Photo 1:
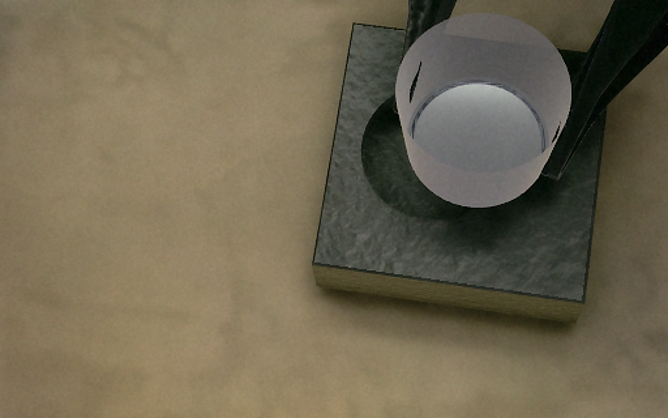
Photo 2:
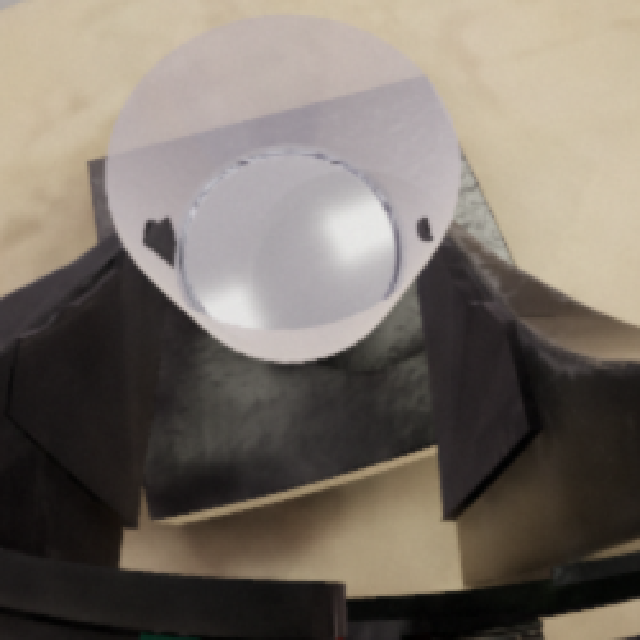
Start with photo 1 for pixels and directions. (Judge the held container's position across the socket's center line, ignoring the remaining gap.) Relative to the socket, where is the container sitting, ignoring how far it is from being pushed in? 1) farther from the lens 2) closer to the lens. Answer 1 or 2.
2

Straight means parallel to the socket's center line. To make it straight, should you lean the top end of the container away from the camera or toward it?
toward

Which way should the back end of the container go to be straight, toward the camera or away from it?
Toward the camera, by 3°.

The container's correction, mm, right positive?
-16.5 mm

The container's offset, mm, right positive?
16.5 mm
